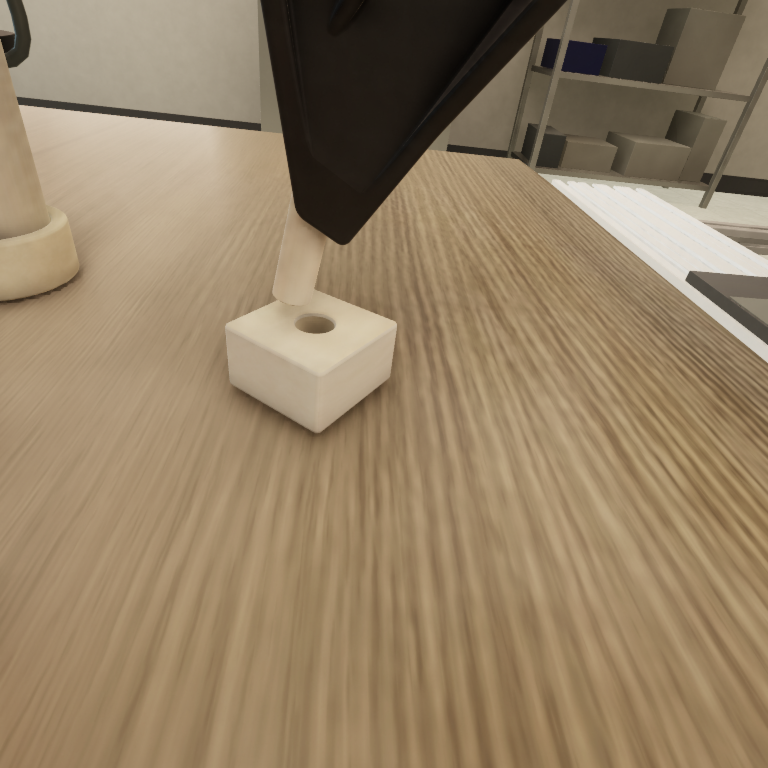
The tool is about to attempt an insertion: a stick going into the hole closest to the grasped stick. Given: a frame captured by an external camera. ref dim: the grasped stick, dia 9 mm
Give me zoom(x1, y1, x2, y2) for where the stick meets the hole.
zoom(210, 210, 390, 390)
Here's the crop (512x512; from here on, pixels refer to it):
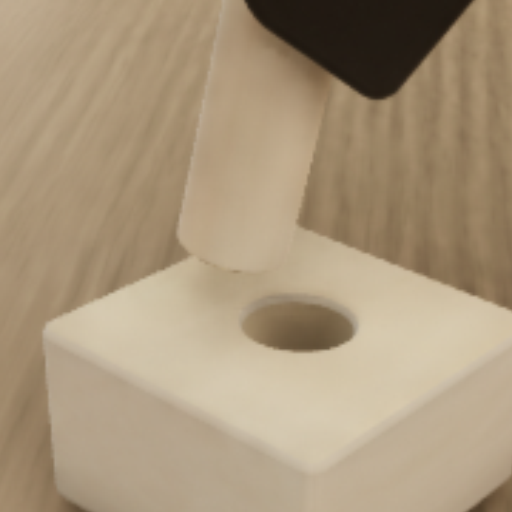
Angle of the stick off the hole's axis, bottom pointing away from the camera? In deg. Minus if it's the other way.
-1
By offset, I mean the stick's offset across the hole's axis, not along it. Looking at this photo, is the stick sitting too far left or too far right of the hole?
It's sitting too far left.
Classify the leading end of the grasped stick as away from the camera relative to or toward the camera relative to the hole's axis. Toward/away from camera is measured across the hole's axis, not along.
Away
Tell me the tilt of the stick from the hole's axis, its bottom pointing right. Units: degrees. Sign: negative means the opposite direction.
-11
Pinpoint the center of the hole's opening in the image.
(298, 318)
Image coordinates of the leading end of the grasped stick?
(232, 248)
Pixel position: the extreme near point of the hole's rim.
(299, 348)
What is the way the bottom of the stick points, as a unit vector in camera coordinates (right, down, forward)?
[-0.29, 0.80, 0.53]
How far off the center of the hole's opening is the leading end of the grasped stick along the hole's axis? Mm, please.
4.9 mm
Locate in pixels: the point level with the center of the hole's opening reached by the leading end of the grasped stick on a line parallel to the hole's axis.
(231, 302)
